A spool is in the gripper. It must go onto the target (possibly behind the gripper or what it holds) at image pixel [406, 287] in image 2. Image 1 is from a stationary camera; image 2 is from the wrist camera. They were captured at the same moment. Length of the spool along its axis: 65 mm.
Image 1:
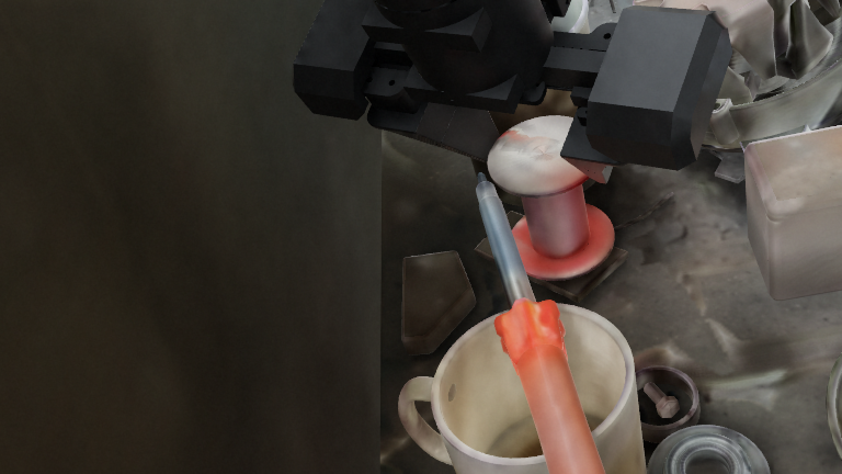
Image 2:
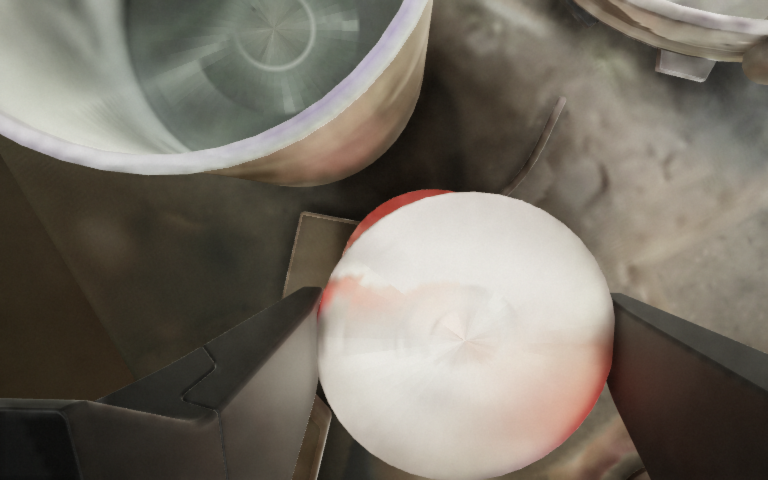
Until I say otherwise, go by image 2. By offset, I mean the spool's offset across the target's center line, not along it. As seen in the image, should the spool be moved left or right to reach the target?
Left
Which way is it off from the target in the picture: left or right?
Right
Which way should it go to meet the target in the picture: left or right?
Left
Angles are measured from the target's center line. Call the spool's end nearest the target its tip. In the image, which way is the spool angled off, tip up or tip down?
Tip up
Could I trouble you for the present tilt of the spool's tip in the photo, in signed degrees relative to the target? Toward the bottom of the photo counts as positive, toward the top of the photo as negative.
-1.9°
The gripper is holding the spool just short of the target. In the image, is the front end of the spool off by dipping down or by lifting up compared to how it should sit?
up
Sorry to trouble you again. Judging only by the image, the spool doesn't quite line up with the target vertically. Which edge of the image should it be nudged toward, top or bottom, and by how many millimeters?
Bottom, 3.5 mm
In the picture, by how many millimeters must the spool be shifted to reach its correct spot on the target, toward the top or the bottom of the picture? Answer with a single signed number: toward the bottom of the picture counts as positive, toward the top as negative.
+3.5 mm
